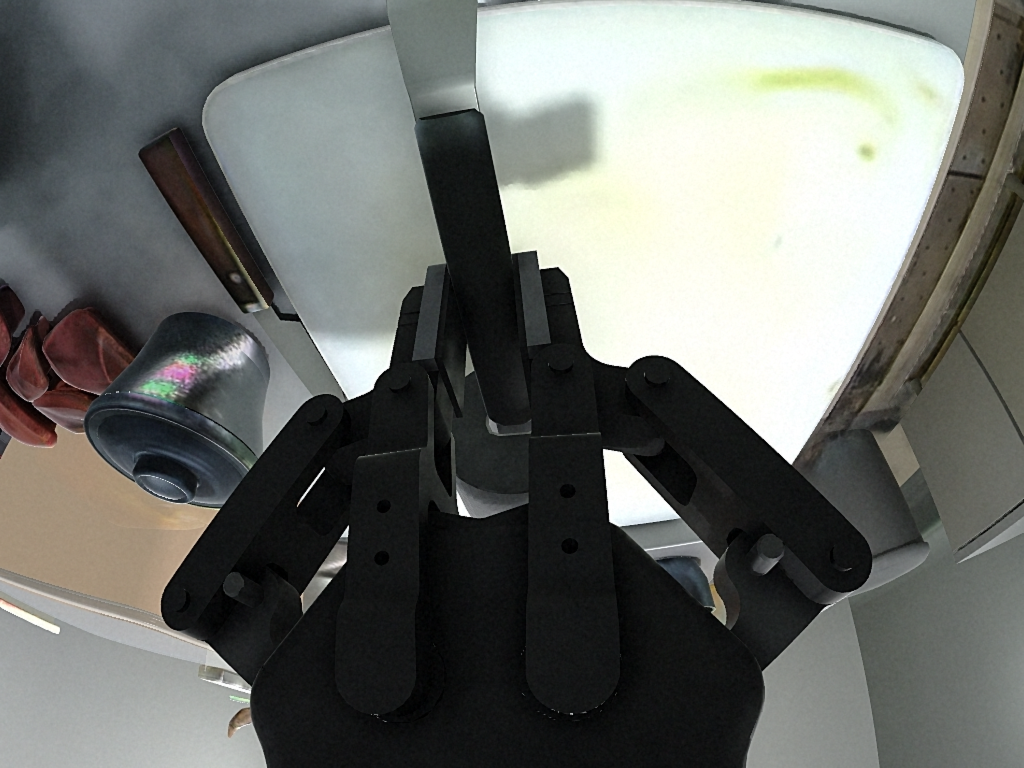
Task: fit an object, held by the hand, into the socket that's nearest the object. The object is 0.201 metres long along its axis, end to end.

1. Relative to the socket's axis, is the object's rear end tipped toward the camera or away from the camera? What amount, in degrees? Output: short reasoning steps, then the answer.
If it were straight, the object would be seen about 35° from end-on
It's seen about 39° from end-on
Its rear end leans 39 - 35 = 4° away from the camera, so its leading end points toward the camera
So: Away, 4 degrees

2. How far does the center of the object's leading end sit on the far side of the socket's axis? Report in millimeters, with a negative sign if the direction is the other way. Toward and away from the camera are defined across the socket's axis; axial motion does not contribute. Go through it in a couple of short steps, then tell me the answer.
Leading end at [513, 417], socket at [514, 419]
Gap along the axis ≈ 13.2 mm
Pushed straight in, it lands at [518, 437]
Its miss has a component of 18.8 px toward the camera
Scale that way ≈ 2.27 px/mm
Offset = 18.8 / 2.27 = 8.3 mm
So: -8.3
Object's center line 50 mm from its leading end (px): [488, 301]
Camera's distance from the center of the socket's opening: 18.3 cm
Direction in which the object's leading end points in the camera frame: [0.14, 0.67, 0.73]
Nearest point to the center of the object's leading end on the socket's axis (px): [509, 398]
